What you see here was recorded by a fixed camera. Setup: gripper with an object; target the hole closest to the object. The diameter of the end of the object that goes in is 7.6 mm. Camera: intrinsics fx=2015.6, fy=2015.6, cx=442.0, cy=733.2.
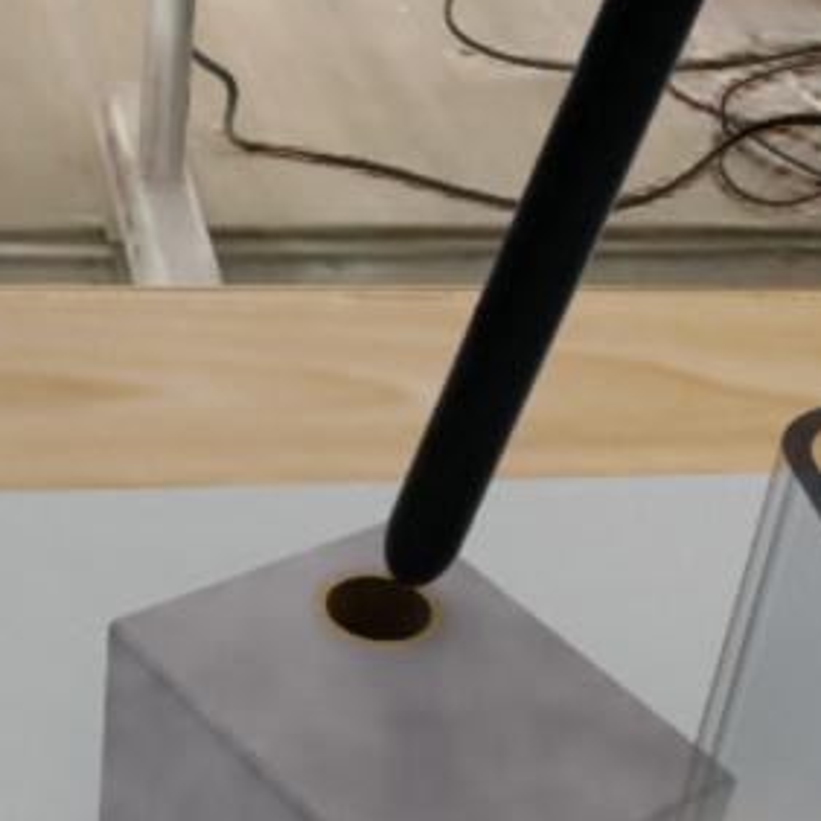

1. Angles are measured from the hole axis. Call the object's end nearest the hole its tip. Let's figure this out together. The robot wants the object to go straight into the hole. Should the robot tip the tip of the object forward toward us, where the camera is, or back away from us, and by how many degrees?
Back away from us, 2.0 degrees.
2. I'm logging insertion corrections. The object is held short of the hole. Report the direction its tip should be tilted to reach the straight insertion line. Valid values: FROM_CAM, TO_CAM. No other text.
FROM_CAM
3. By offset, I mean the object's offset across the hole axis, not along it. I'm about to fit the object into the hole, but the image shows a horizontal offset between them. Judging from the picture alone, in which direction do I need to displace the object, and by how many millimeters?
Left, 2.0 mm.
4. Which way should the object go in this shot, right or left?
It should go left.
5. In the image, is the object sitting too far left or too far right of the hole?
Right
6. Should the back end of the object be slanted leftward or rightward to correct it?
It should be slanted leftward.
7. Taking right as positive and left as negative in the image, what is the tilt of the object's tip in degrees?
-11.4°
